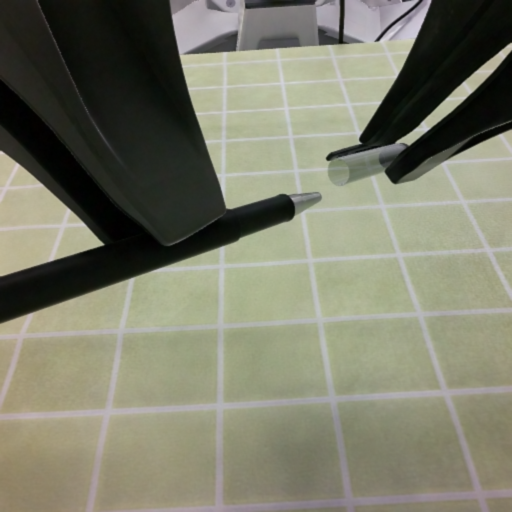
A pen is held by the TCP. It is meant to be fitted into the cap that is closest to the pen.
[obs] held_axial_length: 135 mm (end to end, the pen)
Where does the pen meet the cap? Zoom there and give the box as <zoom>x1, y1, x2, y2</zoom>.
<zoom>260, 110, 430, 280</zoom>
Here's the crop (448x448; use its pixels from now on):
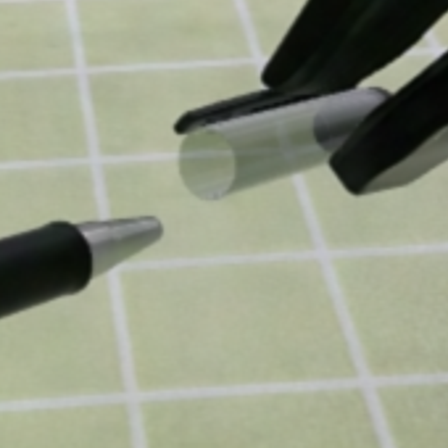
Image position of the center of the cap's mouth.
x=206, y=164
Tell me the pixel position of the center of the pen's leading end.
x=154, y=228
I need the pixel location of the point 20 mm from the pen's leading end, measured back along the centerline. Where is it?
x=37, y=266
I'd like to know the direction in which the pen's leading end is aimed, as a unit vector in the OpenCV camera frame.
[0.73, -0.29, 0.62]
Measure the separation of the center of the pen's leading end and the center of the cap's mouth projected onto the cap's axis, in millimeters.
18.8 mm
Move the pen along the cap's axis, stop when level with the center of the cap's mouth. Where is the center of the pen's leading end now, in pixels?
x=246, y=198
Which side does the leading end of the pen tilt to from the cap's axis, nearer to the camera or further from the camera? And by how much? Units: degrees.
nearer, 1°
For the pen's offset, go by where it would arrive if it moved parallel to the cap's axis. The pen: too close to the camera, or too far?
Too close
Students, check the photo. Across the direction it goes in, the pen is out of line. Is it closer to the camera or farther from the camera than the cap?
Closer
